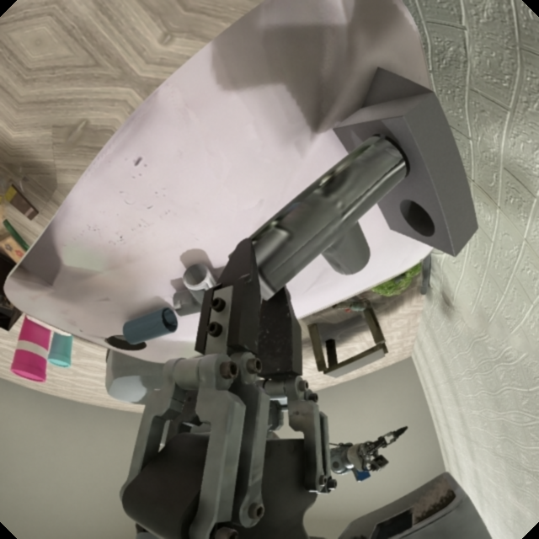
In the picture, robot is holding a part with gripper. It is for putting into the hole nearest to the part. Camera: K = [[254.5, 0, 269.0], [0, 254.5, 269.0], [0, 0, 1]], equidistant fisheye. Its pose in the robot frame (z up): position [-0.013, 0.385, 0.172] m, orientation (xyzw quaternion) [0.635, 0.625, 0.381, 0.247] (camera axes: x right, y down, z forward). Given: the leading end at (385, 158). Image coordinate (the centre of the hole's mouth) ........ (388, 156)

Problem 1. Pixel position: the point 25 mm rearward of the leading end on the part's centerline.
(358, 181)
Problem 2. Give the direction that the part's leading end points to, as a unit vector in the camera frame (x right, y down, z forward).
[0.75, -0.66, -0.03]
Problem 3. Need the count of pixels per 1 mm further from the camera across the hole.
0.9
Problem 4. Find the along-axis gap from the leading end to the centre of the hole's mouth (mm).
4.8
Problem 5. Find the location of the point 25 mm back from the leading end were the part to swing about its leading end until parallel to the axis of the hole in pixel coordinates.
(358, 182)
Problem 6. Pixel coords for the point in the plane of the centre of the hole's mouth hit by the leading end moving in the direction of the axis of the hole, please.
(390, 154)
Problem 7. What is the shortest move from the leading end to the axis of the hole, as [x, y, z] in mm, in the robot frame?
[2.6, 0.8, -1.9]
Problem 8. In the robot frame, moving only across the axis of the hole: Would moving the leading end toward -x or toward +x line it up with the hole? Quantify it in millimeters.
2.6 mm +x
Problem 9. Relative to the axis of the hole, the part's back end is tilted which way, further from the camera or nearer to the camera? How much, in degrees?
1° nearer
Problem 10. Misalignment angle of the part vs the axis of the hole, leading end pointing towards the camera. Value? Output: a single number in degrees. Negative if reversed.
-1
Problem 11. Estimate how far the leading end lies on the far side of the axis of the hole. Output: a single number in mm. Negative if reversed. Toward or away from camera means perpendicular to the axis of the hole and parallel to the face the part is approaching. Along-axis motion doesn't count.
-3.3
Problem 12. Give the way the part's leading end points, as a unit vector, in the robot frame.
[-0.48, 0.80, -0.37]
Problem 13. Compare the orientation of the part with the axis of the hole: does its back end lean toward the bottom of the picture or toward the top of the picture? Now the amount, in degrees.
0°
